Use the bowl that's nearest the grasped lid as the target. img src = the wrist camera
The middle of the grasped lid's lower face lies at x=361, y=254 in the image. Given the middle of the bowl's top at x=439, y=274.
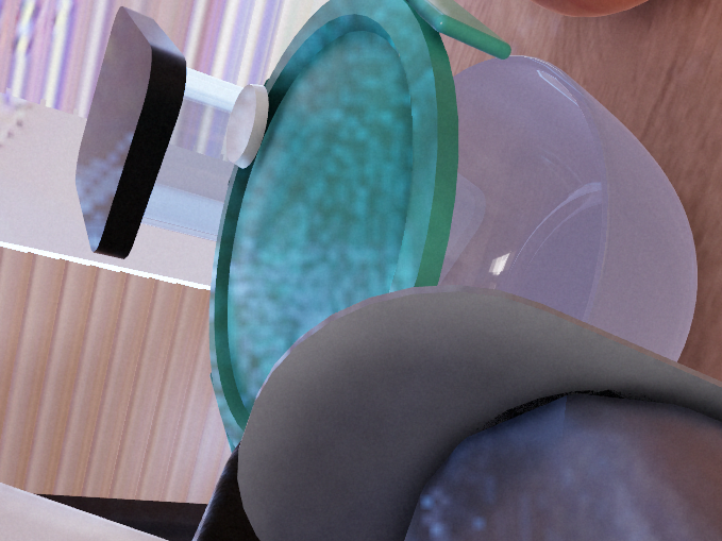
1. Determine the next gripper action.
Move the grasped lid 6.6 mm toward the camera. Then slide it straight on.

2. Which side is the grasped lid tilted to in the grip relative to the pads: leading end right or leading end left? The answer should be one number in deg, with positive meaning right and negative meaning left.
66
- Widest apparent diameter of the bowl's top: 441 px
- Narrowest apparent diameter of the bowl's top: 255 px
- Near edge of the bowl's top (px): x=592, y=314
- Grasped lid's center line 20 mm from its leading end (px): x=305, y=240
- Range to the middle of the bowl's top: 25.6 cm
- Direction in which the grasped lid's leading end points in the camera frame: [0.86, 0.11, 0.50]
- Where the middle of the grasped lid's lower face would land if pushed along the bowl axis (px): x=428, y=272
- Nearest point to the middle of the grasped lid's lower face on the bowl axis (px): x=371, y=255
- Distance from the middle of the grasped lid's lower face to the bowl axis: 6.6 mm
